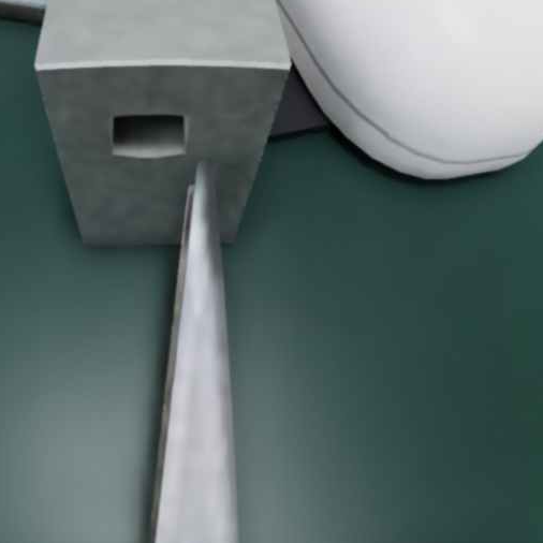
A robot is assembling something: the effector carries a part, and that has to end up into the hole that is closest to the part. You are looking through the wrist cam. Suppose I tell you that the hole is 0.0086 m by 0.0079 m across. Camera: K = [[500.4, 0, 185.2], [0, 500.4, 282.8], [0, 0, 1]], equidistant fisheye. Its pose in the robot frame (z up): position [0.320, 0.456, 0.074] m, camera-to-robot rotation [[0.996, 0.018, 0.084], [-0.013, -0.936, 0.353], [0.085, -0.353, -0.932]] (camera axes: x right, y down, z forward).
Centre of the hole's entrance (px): (148, 137)
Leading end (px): (200, 175)
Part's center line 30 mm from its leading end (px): (194, 443)
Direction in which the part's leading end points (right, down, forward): [0.03, -0.96, 0.28]
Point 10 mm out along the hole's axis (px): (149, 216)
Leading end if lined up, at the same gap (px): (148, 154)
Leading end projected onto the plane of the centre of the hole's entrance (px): (198, 159)
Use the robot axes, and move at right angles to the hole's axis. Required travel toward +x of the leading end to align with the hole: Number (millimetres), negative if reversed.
-6
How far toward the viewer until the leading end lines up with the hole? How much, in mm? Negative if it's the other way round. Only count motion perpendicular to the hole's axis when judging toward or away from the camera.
5
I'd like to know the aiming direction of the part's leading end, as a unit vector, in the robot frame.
[0.03, 1.00, 0.08]
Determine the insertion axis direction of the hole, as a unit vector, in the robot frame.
[-0.03, 1.00, 0.00]
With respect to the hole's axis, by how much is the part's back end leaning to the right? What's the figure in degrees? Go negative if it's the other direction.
-4
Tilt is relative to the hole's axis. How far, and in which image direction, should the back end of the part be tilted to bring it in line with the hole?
4° to the right
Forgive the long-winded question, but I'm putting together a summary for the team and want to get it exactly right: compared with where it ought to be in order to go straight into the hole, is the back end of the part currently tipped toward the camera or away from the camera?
Away
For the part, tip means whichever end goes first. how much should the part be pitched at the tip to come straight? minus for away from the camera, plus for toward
-4°
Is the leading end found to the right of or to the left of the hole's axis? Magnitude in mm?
Right, 6 mm
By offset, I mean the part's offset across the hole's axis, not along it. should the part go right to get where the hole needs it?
no
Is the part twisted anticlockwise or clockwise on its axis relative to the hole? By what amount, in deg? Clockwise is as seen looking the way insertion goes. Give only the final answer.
Clockwise, 6°
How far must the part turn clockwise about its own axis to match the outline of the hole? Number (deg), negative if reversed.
-6
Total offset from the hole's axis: 7 mm
